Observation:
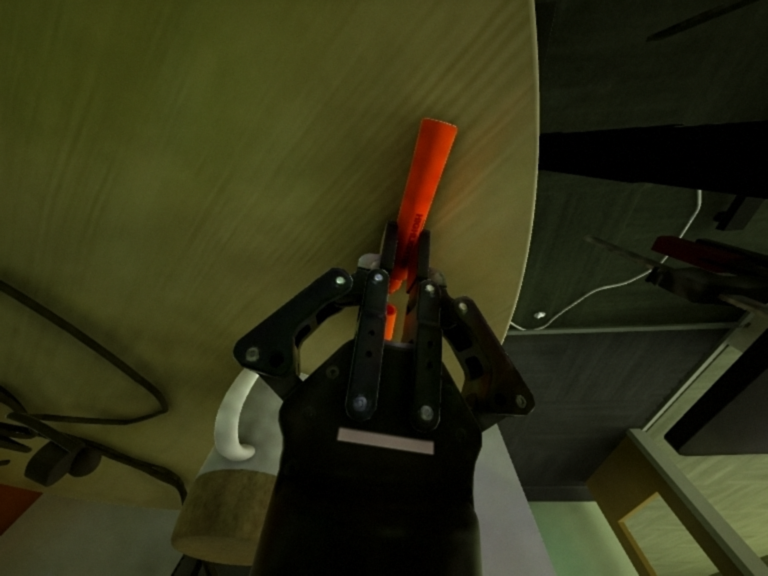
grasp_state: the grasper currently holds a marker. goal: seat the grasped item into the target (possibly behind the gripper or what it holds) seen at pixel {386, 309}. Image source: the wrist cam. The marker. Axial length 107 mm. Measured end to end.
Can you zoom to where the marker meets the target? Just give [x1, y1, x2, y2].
[330, 240, 430, 340]
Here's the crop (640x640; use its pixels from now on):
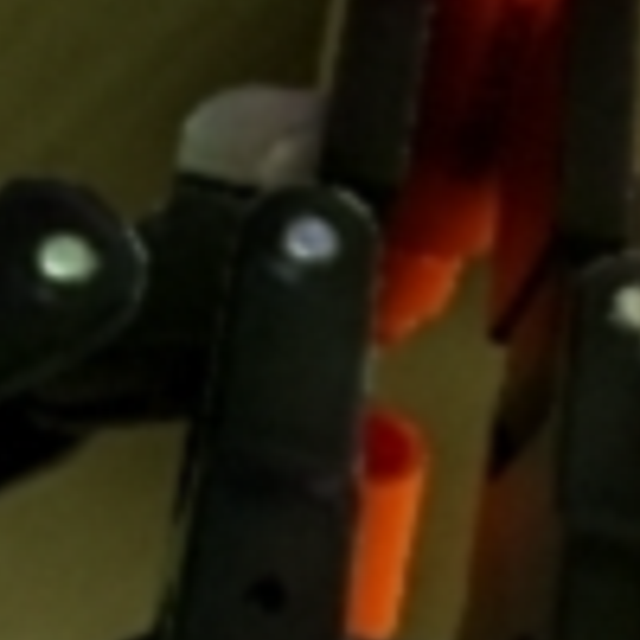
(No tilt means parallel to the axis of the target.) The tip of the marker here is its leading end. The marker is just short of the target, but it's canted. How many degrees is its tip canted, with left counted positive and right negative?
+7°
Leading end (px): [376, 352]
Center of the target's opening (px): [361, 444]
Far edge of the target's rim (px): [365, 415]
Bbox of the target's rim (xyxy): [311, 414, 410, 476]
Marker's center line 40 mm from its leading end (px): [470, 35]
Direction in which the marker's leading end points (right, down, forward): [-0.23, 0.81, 0.53]
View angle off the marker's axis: 56°
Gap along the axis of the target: 14.5 mm
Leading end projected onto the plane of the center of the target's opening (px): [360, 452]
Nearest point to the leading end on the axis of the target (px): [376, 345]
